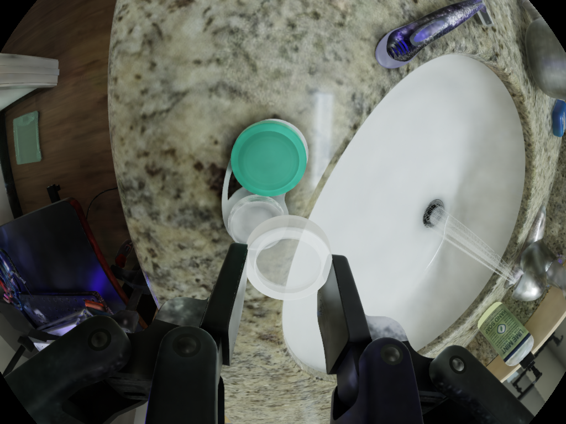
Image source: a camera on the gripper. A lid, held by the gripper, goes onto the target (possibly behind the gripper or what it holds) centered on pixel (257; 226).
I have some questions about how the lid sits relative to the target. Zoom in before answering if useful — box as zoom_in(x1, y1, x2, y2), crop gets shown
zoom_in(200, 170, 370, 340)
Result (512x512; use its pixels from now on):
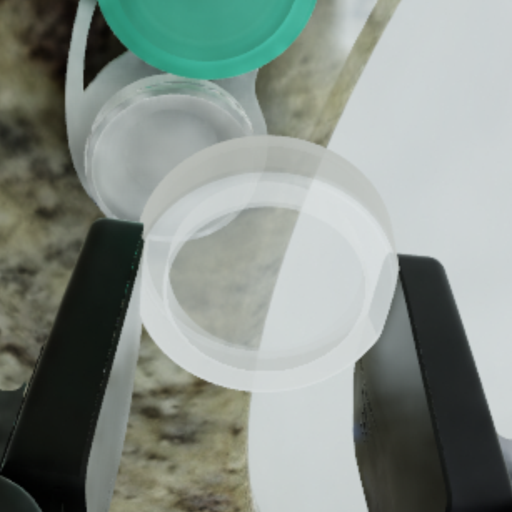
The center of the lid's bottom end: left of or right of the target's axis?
right
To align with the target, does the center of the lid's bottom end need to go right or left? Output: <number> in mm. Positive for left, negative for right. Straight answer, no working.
10.1
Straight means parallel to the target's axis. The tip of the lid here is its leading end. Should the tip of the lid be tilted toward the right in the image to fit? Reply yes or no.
no
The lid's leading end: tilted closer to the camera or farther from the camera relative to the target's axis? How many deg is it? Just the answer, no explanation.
farther, 7°
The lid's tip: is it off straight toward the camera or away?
Away, by 7°.
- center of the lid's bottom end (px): (265, 256)
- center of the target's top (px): (173, 170)
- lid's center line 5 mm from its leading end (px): (265, 277)
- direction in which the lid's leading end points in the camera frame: [0.00, -0.32, 0.95]
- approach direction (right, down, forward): [-0.15, -0.41, 0.90]
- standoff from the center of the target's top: 24.5 mm
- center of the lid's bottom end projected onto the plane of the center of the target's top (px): (238, 164)
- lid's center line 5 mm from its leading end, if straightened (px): (272, 280)
